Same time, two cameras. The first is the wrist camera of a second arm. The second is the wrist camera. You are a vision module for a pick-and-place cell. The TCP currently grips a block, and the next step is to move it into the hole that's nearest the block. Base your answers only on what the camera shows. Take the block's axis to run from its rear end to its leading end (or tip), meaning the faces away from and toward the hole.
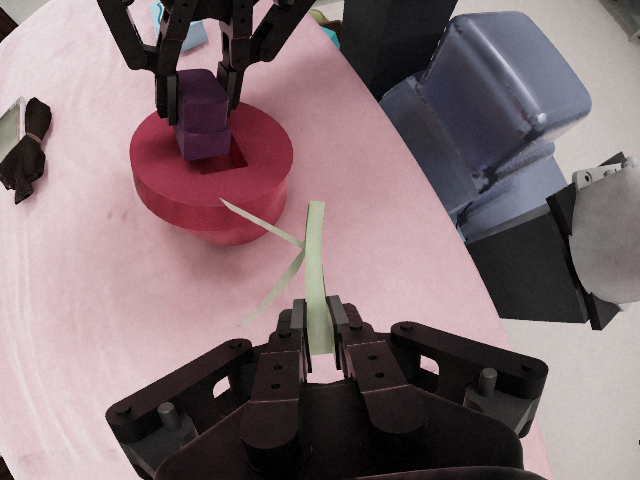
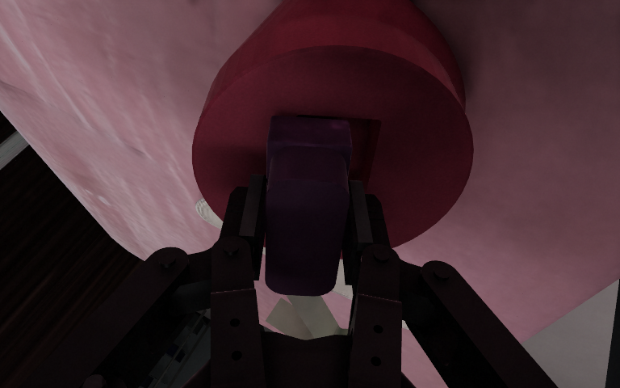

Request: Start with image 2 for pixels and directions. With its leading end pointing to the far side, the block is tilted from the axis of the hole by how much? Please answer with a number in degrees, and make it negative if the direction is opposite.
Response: 6.1

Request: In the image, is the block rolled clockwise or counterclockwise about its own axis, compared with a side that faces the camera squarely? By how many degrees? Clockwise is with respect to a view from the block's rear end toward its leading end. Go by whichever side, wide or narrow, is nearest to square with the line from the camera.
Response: clockwise, 2.9°

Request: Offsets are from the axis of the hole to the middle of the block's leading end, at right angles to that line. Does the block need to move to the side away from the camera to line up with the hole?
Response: Yes

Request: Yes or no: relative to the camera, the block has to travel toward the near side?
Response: No

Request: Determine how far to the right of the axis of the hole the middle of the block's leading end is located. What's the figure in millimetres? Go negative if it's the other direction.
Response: -11.7
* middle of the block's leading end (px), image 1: (196, 132)
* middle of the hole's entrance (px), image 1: (212, 140)
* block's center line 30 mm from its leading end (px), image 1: (198, 96)
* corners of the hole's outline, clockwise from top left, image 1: (181, 118), (222, 113), (248, 166), (201, 175)
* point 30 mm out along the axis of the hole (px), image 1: (216, 107)
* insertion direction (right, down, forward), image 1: [-0.31, 0.54, 0.78]
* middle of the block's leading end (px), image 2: (305, 181)
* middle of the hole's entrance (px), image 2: (331, 177)
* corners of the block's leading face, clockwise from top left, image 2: (270, 115), (349, 120), (332, 234), (268, 230)
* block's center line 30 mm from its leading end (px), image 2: (304, 228)
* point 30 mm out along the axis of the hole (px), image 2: (332, 227)
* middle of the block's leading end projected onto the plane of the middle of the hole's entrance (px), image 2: (305, 170)
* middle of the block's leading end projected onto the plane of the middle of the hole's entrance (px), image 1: (196, 140)
